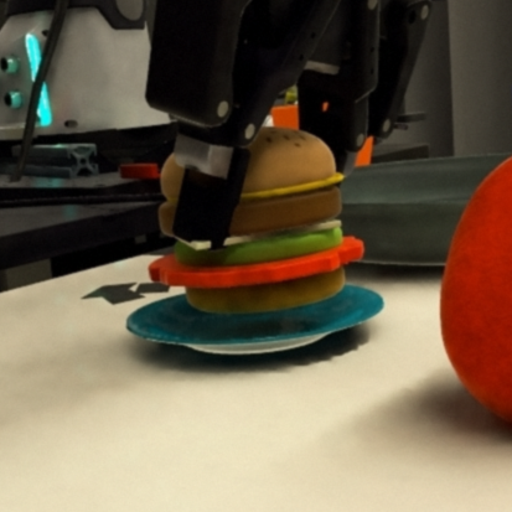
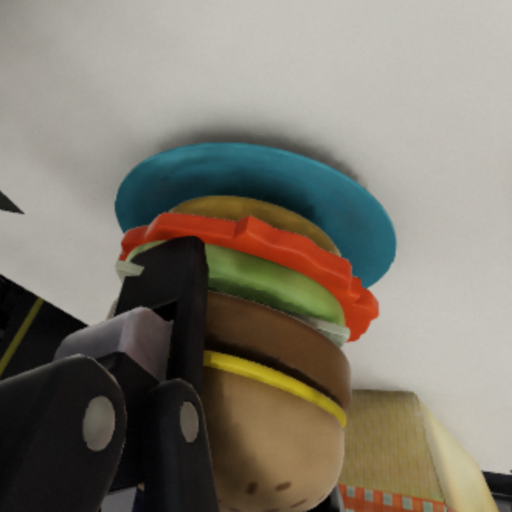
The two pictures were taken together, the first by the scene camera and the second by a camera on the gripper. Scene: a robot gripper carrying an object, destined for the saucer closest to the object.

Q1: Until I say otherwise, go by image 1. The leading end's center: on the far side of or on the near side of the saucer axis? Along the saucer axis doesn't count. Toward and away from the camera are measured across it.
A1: far side
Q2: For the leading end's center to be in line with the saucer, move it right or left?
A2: left
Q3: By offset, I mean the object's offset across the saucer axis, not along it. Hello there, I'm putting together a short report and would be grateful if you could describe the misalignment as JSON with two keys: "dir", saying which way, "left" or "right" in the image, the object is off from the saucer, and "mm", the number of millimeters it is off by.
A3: {"dir": "right", "mm": 4.8}
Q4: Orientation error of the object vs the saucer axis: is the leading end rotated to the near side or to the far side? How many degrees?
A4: near side, 1°
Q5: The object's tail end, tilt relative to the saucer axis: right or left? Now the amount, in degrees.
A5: left, 1°
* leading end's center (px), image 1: (265, 298)
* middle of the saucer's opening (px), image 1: (254, 308)
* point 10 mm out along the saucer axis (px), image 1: (252, 283)
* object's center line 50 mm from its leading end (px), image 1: (253, 169)
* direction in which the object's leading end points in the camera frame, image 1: [0.10, 0.98, 0.16]
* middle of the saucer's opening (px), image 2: (249, 245)
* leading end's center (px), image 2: (249, 245)
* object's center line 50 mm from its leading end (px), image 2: (212, 423)
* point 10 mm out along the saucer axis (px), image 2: (244, 271)
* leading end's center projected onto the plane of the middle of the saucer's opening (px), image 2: (250, 237)
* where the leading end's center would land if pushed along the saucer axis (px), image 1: (266, 306)
